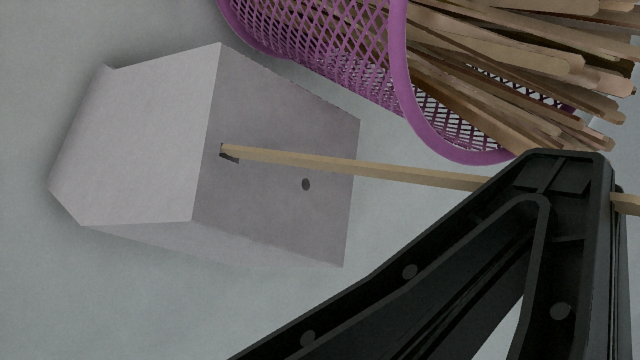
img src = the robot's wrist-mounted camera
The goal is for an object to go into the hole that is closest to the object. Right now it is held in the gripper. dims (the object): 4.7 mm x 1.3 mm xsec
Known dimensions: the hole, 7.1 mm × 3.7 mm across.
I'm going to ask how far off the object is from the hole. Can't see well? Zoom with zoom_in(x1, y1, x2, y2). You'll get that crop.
zoom_in(170, 40, 390, 260)
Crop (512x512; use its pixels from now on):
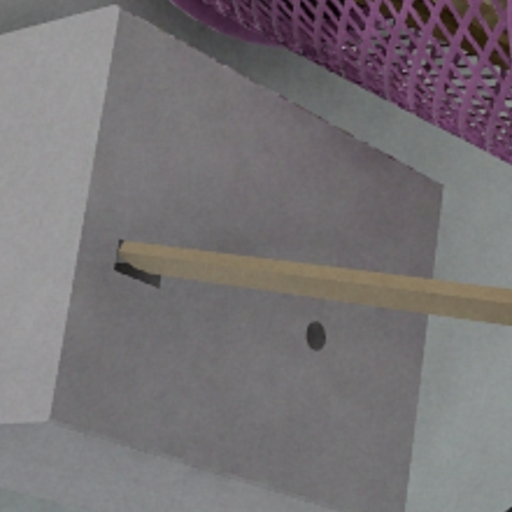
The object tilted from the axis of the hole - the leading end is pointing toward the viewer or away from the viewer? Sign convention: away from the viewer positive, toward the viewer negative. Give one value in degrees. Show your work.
Leading end at (128, 256)
50 mm back along its center line: (453, 300)
If it were straight, that would be at (509, 206)
The difference has a component of 55.0 px toward the viewer
At about 6.54 px/mm, that's 55.0 / 6.54 = 8.4 mm
Its tail end leans asin(8.4 / 50) = 10° that way, so its leading end points away from the viewer
Final answer: 10
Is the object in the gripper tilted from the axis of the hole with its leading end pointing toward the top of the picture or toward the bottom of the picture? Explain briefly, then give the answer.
Leading end at (128, 256)
50 mm back along its center line: (453, 300)
If it were straight, that would be at (509, 206)
The difference has a component of 84.2 px toward the bottom of the picture
At about 11.27 px/mm, that's 84.2 / 11.27 = 7.5 mm
Its tail end leans asin(7.5 / 50) = 9° that way, so its leading end points toward the top of the picture
Final answer: up
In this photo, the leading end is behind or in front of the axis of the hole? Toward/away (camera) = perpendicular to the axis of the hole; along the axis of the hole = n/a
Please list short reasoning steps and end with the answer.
Leading end at (128, 256), hole at (139, 263)
Gap along the axis ≈ 5.7 mm
Pushed straight in, it lands at (93, 260)
Its miss has a component of 45.4 px toward the viewer
Scale that way ≈ 6.59 px/mm
Offset = 45.4 / 6.59 = 6.9 mm
Final answer: in front
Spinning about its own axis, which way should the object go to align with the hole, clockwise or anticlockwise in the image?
It should go anticlockwise.
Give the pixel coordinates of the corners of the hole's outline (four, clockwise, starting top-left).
(119, 238), (164, 257), (159, 288), (113, 270)
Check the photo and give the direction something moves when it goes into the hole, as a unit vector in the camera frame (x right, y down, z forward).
[-0.77, 0.06, 0.64]
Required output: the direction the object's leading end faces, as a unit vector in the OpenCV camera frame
[-0.66, -0.11, 0.74]
